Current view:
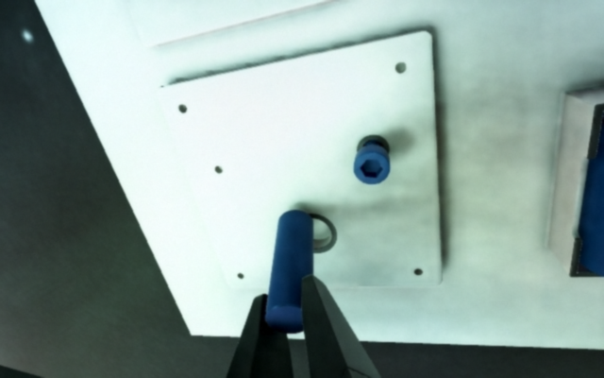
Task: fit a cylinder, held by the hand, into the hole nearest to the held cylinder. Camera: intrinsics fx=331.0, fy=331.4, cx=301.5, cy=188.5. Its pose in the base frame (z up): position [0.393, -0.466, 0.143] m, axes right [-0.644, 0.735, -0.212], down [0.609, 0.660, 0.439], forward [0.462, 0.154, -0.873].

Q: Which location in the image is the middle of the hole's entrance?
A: (313, 234)

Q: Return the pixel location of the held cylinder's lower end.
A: (295, 223)

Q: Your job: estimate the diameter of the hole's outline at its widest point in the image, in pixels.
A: 37 px

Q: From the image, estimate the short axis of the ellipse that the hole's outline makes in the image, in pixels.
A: 30 px

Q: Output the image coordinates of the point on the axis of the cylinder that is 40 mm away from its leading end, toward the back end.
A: (290, 297)

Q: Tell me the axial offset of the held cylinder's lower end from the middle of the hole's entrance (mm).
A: 4.7 mm

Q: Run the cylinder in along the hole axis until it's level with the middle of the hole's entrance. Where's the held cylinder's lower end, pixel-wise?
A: (298, 217)

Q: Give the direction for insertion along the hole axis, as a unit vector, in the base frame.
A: [0.00, 0.00, -1.00]

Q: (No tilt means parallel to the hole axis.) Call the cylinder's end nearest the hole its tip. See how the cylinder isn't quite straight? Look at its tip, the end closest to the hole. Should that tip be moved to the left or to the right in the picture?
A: Right

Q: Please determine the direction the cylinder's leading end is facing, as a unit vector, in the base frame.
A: [0.02, -0.23, -0.97]

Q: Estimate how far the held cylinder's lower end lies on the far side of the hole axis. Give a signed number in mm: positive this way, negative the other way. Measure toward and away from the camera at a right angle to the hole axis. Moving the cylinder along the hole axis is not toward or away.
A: -5.5

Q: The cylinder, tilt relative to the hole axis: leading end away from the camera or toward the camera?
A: toward

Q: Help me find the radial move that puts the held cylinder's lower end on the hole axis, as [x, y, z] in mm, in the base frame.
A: [1.1, 10.8, 0.0]
